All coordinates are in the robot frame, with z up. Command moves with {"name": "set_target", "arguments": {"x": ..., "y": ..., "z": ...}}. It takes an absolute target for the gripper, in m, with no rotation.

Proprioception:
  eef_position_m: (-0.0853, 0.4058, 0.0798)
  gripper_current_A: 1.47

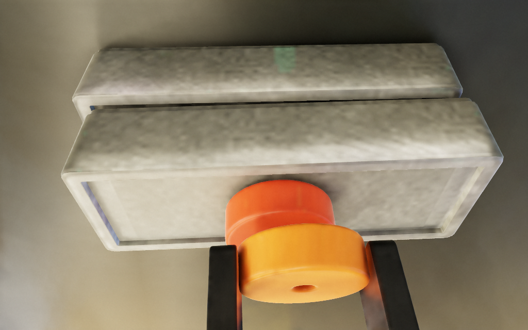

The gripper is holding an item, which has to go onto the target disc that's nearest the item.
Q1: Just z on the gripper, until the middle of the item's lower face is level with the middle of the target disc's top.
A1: {"name": "set_target", "arguments": {"x": -0.0853, "y": 0.4058, "z": 0.0718}}
